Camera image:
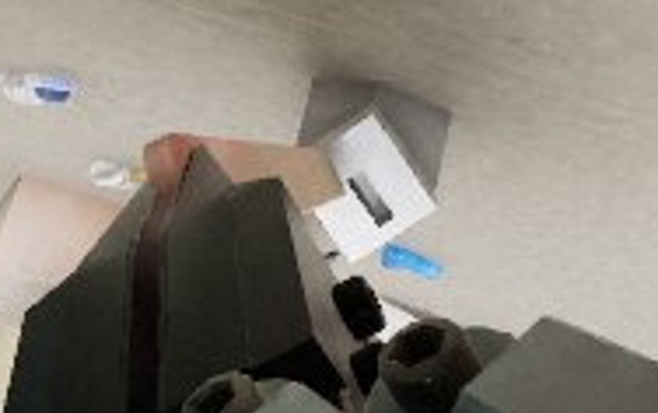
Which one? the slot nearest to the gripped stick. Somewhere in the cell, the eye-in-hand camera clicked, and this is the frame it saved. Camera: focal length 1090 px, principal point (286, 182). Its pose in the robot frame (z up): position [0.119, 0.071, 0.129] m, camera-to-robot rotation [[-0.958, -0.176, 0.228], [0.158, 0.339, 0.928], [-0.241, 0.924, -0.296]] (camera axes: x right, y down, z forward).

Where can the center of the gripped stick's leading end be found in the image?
(331, 174)

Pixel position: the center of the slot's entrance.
(370, 199)

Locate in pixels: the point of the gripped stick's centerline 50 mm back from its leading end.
(310, 177)

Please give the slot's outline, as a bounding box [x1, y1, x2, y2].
[345, 169, 395, 228]

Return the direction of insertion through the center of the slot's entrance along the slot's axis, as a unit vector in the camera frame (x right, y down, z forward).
[0.09, -0.19, 0.98]

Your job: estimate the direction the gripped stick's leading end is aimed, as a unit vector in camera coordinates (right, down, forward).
[0.13, -0.02, 0.99]

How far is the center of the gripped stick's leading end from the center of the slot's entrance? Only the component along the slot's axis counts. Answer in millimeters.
Hard to tell when looking along the axis: about 0 to 25 mm. A look from the side would help.

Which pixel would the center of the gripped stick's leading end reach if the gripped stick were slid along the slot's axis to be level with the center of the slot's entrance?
(331, 172)

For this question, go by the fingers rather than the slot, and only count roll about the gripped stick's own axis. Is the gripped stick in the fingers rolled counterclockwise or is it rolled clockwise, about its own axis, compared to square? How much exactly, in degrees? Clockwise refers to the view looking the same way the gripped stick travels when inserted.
Clockwise, 1.8°

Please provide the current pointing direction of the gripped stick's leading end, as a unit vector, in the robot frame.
[0.10, 0.93, -0.35]

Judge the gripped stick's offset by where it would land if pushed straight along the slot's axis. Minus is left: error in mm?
-10.8 mm

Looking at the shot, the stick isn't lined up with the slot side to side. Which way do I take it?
Right

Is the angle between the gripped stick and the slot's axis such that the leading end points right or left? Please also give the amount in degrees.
Right, 2.4°

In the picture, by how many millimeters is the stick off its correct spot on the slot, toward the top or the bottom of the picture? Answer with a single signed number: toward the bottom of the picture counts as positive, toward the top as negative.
-7.2 mm

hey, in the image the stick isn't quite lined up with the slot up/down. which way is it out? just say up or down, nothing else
up

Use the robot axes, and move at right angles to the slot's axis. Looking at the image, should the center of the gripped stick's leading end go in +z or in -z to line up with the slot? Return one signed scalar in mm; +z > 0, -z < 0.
4.0

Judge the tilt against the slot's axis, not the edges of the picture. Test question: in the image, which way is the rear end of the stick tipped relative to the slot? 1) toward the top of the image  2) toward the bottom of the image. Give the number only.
1

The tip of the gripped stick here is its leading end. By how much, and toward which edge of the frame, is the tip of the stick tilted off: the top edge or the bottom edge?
9.7° toward the bottom edge

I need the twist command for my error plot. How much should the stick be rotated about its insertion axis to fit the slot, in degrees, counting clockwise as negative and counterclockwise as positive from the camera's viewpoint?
7.2°

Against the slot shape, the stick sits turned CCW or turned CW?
CW
